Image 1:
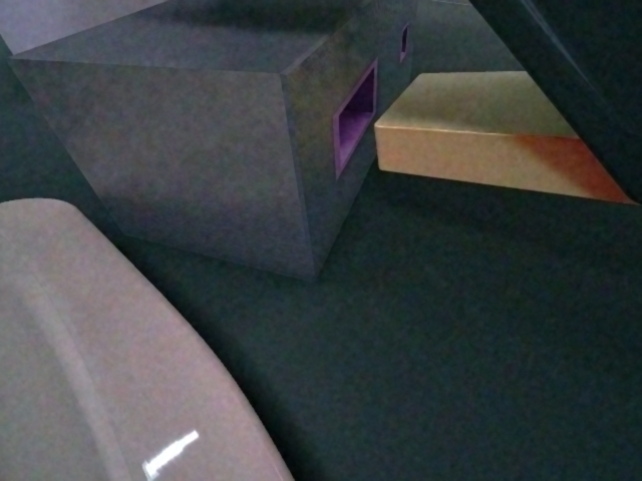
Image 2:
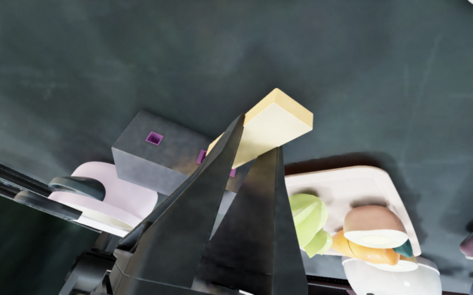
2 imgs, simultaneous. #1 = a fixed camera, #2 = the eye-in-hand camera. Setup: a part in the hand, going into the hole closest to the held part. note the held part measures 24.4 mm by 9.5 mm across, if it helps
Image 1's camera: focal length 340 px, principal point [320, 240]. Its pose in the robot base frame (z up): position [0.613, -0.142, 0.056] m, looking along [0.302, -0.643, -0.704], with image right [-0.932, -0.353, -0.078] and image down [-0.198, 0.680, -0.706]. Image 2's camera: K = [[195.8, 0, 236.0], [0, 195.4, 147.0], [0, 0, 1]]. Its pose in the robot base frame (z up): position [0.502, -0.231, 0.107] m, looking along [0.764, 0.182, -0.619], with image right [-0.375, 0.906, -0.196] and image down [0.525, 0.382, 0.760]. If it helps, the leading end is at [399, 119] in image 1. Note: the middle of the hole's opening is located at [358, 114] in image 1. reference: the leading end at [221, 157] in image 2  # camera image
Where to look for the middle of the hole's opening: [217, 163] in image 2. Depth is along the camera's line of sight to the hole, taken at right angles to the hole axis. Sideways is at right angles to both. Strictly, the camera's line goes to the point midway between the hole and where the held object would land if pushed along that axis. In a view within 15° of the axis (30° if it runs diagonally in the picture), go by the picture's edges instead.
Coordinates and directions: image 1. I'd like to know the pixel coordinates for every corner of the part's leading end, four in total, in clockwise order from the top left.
[420, 73], [420, 114], [377, 170], [371, 125]
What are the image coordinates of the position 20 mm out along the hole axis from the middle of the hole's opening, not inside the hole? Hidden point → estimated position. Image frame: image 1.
[455, 122]
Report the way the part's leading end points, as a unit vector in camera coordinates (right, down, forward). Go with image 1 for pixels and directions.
[-0.83, -0.23, 0.51]
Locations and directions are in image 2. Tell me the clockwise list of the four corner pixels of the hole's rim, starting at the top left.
[204, 151], [233, 163], [231, 174], [200, 162]
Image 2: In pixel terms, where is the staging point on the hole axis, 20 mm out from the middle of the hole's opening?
[226, 150]
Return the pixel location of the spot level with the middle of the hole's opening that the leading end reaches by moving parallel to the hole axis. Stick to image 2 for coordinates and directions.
[217, 162]
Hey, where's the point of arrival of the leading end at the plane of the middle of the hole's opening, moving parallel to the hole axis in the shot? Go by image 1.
[358, 115]
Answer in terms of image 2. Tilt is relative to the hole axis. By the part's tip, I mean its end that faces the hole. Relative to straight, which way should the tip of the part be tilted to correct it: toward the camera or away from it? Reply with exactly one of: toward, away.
toward
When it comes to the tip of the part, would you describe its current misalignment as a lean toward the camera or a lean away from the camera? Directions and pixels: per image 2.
Away
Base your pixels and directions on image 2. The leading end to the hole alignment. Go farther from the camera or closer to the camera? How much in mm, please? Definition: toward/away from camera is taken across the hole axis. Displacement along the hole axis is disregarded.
0 mm
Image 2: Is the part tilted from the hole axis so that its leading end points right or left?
left
